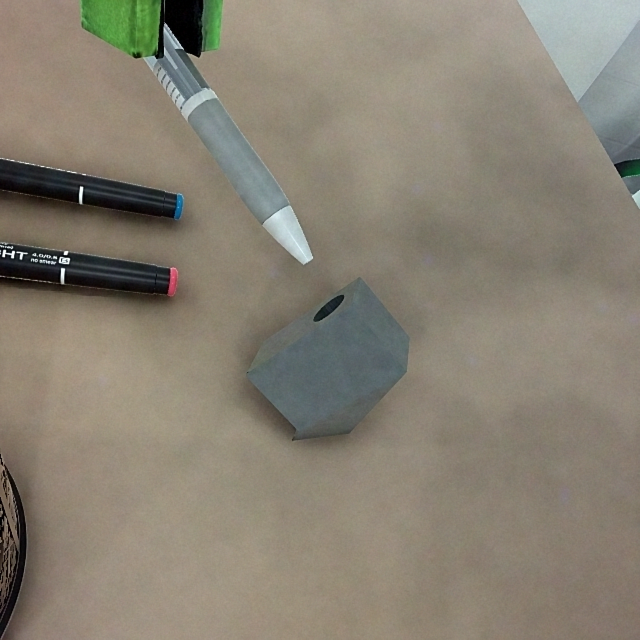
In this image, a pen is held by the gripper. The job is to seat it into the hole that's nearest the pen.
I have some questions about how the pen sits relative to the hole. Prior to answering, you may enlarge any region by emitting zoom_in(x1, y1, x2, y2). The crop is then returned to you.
zoom_in(180, 130, 410, 360)
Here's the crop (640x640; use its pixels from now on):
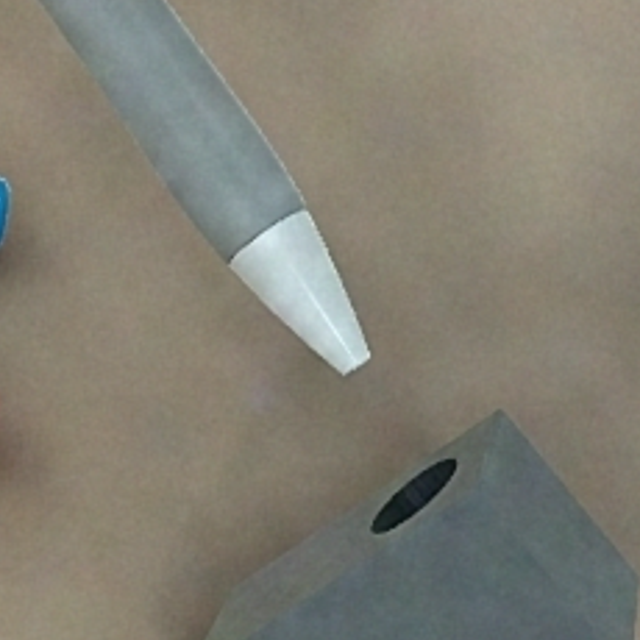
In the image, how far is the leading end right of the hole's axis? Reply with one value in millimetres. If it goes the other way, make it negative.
4.1
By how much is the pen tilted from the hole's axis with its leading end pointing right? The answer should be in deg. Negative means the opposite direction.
-5.4
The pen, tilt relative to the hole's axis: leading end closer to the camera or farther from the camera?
Closer
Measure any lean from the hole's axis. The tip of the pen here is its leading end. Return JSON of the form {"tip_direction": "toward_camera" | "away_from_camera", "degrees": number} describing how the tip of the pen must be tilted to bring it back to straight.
{"tip_direction": "away_from_camera", "degrees": 13.6}
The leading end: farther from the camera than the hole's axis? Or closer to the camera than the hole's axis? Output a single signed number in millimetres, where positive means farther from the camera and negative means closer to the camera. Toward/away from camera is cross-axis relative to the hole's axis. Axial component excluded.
1.5
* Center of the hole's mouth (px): (413, 495)
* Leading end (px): (357, 366)
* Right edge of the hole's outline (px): (456, 459)
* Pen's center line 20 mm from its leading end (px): (242, 201)
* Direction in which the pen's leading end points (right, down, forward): [0.57, 0.82, 0.04]
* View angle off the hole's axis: 74.8°
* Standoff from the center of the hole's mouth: 13.6 mm
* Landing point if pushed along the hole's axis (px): (442, 466)
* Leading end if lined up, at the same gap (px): (327, 395)
